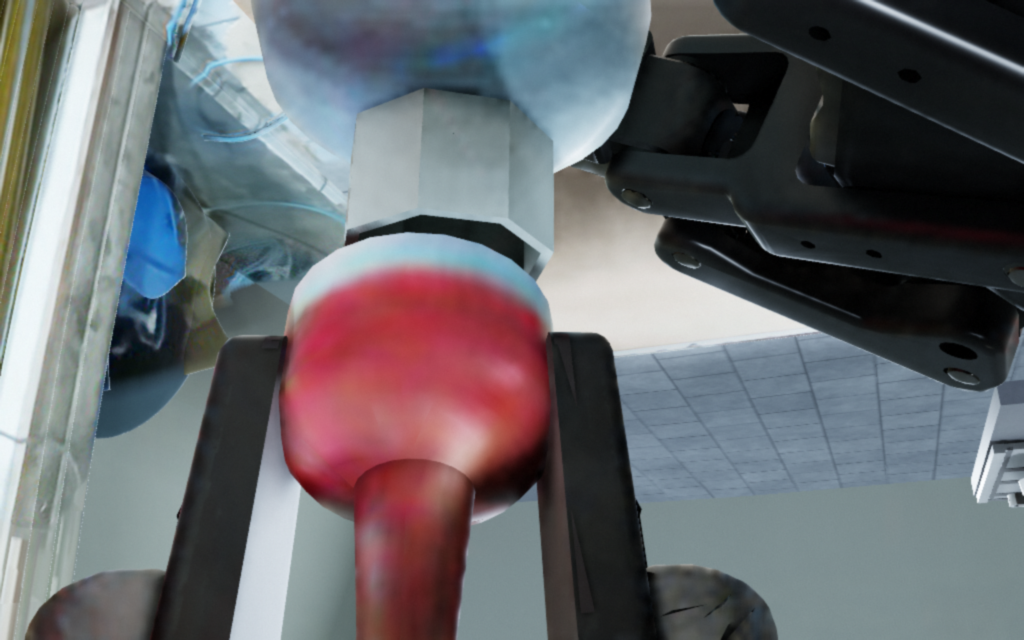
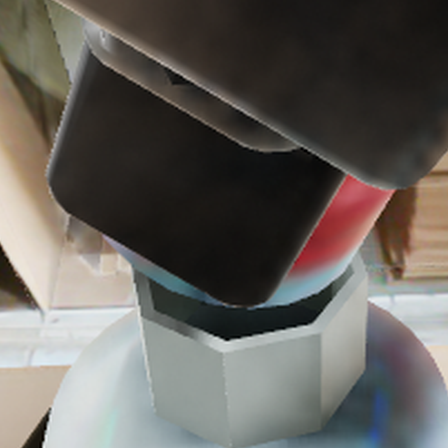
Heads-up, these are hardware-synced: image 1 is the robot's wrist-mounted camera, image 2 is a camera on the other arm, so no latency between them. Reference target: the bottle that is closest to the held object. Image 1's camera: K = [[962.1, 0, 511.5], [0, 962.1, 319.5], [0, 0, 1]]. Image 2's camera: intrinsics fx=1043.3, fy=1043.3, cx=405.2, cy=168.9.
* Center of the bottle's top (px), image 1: (445, 260)
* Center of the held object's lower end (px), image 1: (422, 329)
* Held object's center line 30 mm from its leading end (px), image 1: (412, 553)
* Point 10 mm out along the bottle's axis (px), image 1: (442, 339)
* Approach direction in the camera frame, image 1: [0.00, -0.93, 0.37]
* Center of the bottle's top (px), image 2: (247, 262)
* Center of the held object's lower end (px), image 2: (229, 185)
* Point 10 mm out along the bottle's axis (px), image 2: (243, 189)
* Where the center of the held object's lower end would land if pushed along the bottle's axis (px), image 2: (233, 241)
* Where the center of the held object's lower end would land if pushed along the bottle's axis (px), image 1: (424, 269)
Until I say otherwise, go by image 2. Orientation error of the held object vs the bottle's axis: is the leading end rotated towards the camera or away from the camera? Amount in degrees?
Away, 12 degrees
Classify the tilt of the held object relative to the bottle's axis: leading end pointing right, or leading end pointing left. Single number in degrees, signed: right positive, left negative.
-20
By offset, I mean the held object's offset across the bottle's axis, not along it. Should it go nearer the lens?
Yes
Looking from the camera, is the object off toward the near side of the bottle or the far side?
Far side
